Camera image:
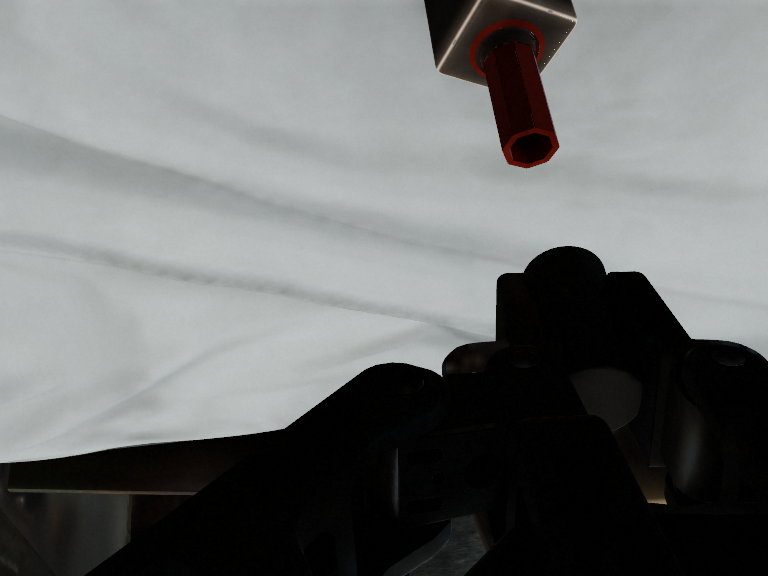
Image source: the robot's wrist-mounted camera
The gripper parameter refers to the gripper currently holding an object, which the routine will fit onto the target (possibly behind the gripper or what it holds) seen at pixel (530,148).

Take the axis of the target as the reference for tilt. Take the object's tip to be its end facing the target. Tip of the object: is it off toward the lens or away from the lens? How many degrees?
Away from the lens, 18.3°
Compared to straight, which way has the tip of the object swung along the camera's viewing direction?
Away from the camera
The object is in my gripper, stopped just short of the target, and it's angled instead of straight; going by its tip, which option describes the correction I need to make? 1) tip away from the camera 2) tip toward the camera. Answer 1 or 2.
2
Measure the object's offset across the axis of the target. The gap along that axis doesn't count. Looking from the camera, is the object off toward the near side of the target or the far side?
Far side
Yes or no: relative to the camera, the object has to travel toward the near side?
Yes
